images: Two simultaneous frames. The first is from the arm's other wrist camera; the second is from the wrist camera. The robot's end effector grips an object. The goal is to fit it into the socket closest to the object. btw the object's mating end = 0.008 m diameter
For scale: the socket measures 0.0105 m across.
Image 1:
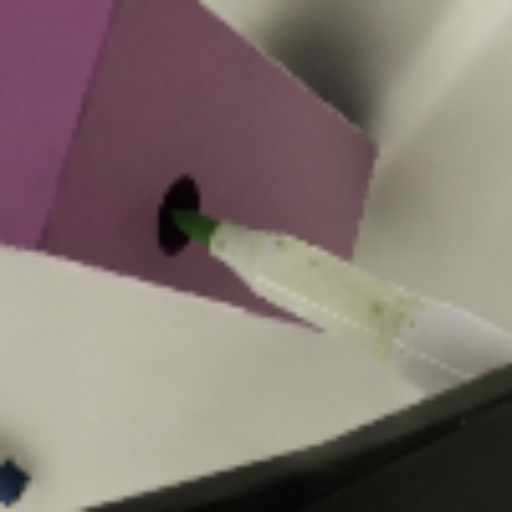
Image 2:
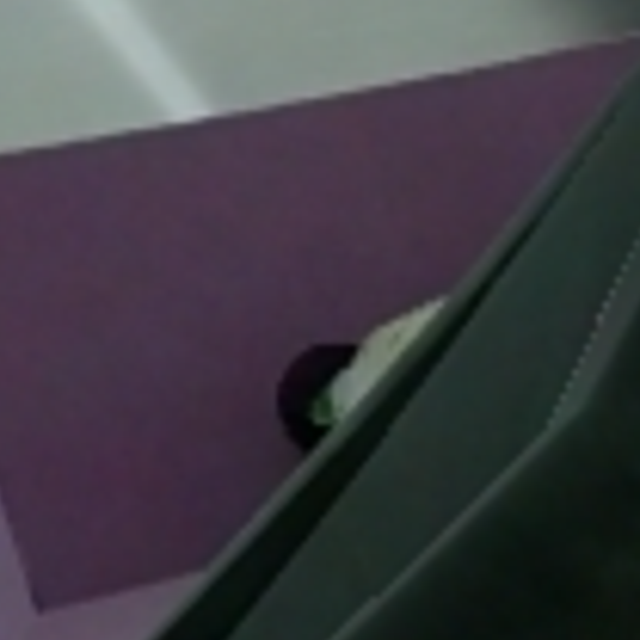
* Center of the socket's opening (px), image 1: [179, 215]
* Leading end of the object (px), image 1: [174, 214]
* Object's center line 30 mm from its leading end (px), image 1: [374, 315]
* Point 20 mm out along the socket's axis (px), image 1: [318, 244]
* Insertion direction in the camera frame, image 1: [-0.94, -0.13, 0.32]
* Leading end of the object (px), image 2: [319, 412]
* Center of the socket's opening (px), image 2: [344, 405]
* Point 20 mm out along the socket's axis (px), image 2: [436, 298]
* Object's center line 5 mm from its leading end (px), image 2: [346, 402]
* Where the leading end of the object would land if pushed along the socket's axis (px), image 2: [316, 415]
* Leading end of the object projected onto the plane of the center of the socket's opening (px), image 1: [170, 213]
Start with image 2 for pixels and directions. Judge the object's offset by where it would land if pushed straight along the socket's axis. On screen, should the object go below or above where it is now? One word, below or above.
above
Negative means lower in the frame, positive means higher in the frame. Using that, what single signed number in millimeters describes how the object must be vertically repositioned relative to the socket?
+1.1 mm
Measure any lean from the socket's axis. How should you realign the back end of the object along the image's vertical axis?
Tilt it up
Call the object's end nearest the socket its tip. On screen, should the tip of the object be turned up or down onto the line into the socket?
down
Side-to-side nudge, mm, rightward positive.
2.2 mm
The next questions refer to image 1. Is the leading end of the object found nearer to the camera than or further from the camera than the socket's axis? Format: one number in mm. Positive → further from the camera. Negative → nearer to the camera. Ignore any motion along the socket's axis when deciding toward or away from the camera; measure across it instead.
-2.4
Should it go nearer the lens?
No
